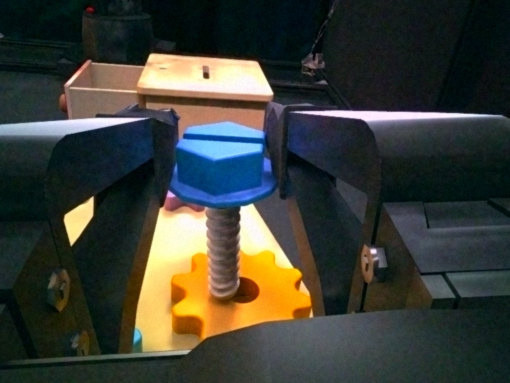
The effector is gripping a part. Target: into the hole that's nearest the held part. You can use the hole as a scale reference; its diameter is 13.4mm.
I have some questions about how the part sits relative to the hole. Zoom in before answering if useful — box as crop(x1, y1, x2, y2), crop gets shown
crop(110, 183, 310, 383)
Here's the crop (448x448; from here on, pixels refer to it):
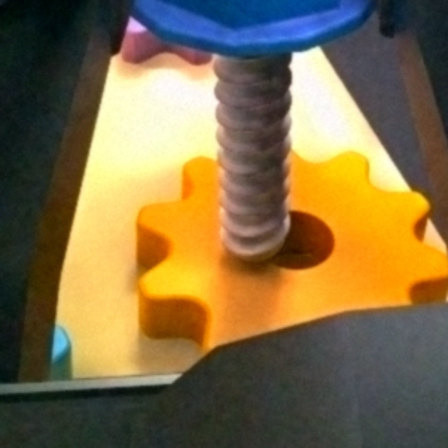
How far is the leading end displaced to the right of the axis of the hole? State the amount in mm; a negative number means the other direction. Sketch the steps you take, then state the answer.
Leading end at (254,237), hole at (294,238)
Gap along the axis ≈ 3.2 mm
Pushed straight in, it lands at (253,251)
Its miss has a component of 39.1 px to the left
Scale that way ≈ 6.03 px/mm
Offset = 39.1 / 6.03 = 6.5 mm
So: -6.5
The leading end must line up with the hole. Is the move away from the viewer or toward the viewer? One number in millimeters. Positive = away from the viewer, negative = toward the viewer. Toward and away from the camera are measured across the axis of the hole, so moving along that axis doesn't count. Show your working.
Leading end at (254,237), hole at (294,238)
Gap along the axis ≈ 3.2 mm
Pushed straight in, it lands at (253,251)
Its miss has a component of 16.2 px toward the viewer
Scale that way ≈ 4.37 px/mm
Offset = 16.2 / 4.37 = 3.7 mm
So: +3.7
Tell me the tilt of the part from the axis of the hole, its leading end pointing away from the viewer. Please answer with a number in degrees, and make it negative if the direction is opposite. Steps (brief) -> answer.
Leading end at (254,237)
30 mm back along its center line: (252,85)
If it were straight, that would be at (267,85)
The difference has a component of 0.3 px toward the viewer
At about 3.97 px/mm, that's 0.3 / 3.97 = 0.1 mm
Its back end leans asin(0.1 / 30) = 0° that way
So: 0
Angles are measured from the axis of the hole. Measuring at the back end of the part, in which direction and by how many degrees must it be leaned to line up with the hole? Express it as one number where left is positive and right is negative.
-4°
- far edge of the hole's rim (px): (296,210)
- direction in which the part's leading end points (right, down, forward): [-0.03, 0.86, 0.51]
